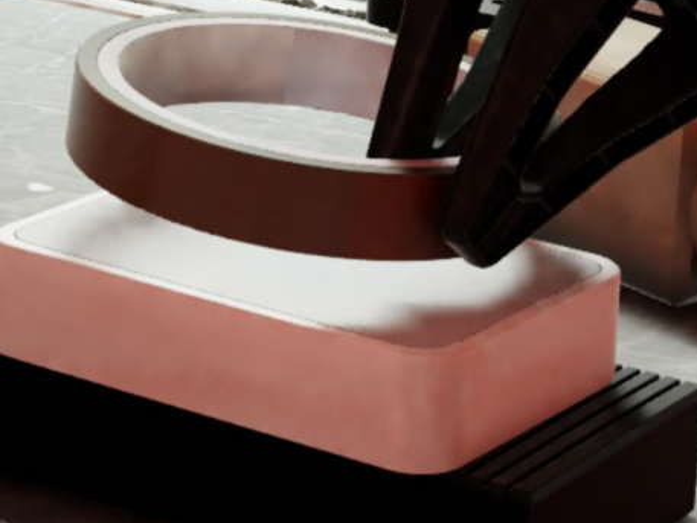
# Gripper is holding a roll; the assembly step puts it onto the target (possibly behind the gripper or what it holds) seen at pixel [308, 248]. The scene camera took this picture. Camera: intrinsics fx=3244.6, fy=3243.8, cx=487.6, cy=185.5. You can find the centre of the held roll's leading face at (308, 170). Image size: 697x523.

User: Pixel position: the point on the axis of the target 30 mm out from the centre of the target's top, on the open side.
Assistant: (316, 92)
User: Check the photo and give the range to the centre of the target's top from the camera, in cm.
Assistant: 60.0 cm
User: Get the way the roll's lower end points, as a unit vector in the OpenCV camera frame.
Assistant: [-0.16, 0.93, 0.32]
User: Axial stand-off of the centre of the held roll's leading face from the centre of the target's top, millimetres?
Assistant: 12.5 mm
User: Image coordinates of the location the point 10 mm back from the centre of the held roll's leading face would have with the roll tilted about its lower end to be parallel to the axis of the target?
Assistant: (311, 118)
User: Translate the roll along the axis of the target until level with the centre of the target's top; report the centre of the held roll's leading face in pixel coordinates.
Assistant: (305, 234)
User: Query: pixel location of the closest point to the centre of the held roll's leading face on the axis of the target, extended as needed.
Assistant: (311, 184)
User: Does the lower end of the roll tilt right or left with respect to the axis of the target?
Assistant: Left
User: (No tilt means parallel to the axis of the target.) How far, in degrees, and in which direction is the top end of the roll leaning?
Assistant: 6° to the right
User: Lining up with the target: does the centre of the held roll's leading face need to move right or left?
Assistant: Right
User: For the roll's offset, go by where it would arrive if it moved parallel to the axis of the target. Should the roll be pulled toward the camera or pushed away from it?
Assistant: pulled
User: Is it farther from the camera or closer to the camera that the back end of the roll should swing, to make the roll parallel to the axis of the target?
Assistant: Farther
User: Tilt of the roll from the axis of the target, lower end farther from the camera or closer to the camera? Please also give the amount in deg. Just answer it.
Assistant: 2° farther
